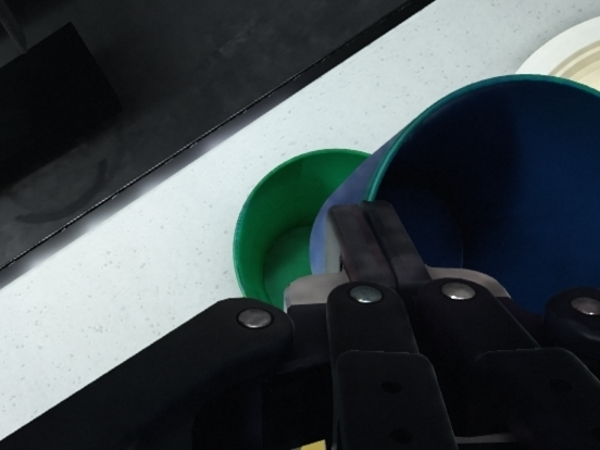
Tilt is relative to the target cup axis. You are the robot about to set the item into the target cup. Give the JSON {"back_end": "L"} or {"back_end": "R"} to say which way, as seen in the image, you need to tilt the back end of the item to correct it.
{"back_end": "L"}

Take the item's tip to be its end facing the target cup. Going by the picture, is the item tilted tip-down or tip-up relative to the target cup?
tip-up

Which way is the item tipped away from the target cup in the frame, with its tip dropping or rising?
rising

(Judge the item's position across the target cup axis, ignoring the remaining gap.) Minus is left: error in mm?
8.6 mm

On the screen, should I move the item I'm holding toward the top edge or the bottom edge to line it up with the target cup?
top

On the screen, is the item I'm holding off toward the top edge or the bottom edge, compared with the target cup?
bottom

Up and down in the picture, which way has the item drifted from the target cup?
Down
